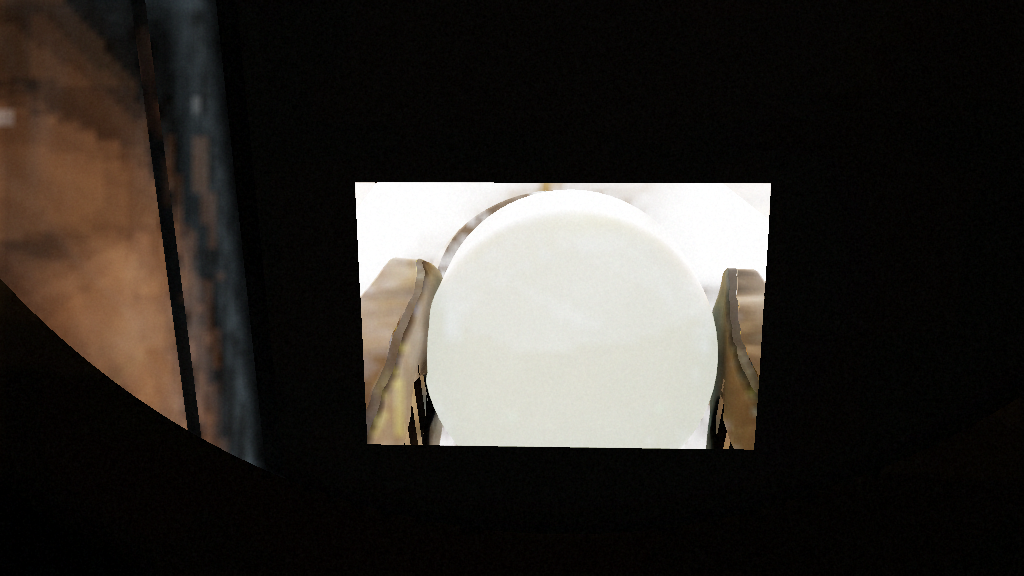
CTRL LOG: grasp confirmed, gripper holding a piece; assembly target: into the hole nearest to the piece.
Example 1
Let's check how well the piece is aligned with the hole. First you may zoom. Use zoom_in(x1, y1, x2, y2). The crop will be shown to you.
zoom_in(340, 10, 850, 520)
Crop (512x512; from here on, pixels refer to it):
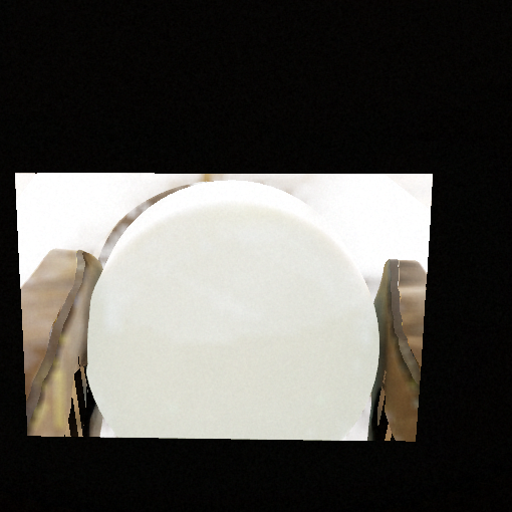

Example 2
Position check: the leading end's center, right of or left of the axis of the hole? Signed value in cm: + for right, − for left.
0.15

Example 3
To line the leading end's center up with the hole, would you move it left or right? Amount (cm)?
left, 0.15 cm

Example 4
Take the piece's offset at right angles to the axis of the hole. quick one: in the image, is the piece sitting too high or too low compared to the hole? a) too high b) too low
a

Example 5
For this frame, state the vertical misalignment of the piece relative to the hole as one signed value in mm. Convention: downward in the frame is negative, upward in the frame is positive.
+1.8 mm

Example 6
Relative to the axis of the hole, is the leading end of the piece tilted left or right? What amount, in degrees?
left, 0.6°

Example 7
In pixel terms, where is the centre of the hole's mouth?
(217, 323)

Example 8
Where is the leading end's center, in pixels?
(229, 312)

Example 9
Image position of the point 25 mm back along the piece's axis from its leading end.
(230, 359)

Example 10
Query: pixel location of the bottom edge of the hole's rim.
(217, 459)

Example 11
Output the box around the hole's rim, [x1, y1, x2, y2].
[77, 181, 360, 459]

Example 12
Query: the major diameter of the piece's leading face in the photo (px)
265 px

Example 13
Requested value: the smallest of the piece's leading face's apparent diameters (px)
257 px
